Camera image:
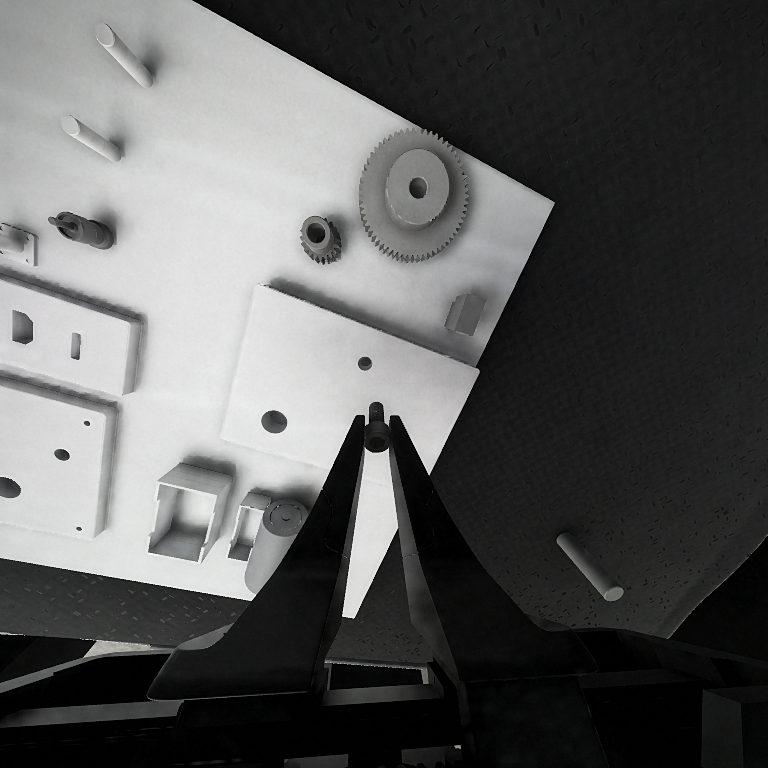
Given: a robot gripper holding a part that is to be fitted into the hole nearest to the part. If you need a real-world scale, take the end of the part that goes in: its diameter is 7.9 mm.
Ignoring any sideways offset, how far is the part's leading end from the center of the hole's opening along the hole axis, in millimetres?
Can't tell exactly when looking along the axis: about 16 to 32 mm. A side view would help.

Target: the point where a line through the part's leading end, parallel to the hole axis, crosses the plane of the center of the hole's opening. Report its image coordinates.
(374, 391)

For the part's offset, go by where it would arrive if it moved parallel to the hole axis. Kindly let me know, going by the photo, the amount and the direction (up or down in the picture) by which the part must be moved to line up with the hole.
Up, 18.8 mm

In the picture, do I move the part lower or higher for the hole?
Move it higher in the picture.

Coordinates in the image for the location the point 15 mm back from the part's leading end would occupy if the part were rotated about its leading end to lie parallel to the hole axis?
(377, 418)

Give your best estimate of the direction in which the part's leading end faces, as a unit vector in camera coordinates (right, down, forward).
[-0.05, -0.47, 0.88]

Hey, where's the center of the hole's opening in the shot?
(365, 363)

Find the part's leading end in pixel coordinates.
(376, 407)

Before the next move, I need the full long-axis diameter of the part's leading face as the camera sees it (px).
14

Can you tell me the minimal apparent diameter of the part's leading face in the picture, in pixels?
12

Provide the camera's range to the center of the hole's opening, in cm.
15.1 cm

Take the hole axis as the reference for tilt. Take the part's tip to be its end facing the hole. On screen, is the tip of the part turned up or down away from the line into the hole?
up

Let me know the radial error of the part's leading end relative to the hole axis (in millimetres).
19.6
